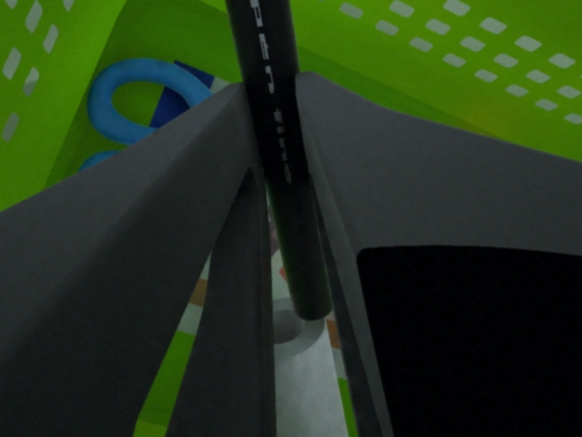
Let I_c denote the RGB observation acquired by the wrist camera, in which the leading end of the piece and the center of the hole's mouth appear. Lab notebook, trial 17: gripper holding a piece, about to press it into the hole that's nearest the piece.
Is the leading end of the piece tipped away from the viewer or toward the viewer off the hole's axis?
away
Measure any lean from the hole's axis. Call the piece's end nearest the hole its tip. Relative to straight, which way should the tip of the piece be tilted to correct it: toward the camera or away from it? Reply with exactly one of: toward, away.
toward
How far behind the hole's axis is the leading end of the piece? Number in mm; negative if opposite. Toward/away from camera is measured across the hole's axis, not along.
-2.1
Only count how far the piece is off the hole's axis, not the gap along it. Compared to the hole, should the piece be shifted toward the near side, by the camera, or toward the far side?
Toward the far side, 2.1 mm.
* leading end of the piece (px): (313, 306)
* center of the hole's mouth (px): (281, 326)
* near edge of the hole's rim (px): (284, 343)
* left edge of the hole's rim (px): (257, 331)
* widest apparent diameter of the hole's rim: 48 px
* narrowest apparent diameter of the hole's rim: 33 px
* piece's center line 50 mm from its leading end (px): (273, 88)
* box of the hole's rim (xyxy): [257, 309, 305, 344]
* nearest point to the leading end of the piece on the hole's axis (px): (277, 309)
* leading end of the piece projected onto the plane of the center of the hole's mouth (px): (317, 323)
